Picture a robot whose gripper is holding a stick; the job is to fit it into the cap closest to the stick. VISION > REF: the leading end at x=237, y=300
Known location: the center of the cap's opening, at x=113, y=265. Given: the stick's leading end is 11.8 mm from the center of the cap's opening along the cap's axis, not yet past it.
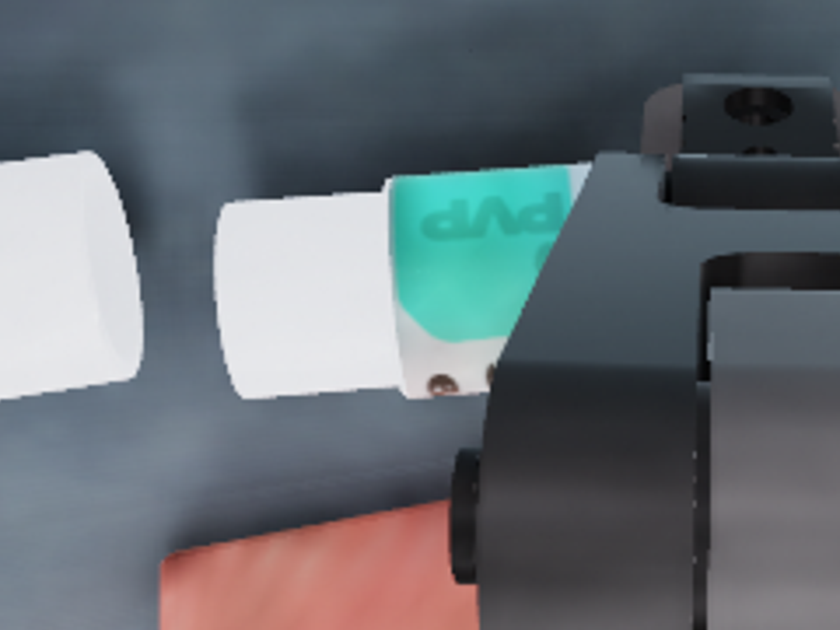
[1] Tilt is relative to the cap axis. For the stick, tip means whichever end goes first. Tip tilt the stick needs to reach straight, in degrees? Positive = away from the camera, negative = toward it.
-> -4°
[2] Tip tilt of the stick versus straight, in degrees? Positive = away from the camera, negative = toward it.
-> +4°
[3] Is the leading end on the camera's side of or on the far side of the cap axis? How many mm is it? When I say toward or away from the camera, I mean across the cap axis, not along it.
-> 2 mm to the camera's side
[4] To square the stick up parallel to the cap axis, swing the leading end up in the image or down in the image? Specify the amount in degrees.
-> 4° down
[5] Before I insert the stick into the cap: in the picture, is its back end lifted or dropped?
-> Dropped
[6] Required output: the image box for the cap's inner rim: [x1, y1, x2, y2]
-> [83, 166, 139, 363]
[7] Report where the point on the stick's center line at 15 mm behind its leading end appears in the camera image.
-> x=385, y=289
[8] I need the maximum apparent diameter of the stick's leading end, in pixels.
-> 196
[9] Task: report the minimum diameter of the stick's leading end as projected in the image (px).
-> 41
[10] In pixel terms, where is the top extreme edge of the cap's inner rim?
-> x=95, y=166
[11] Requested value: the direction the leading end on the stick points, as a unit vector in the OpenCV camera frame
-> [-0.99, 0.08, -0.11]
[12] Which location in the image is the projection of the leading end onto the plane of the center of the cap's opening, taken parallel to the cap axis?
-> x=118, y=319
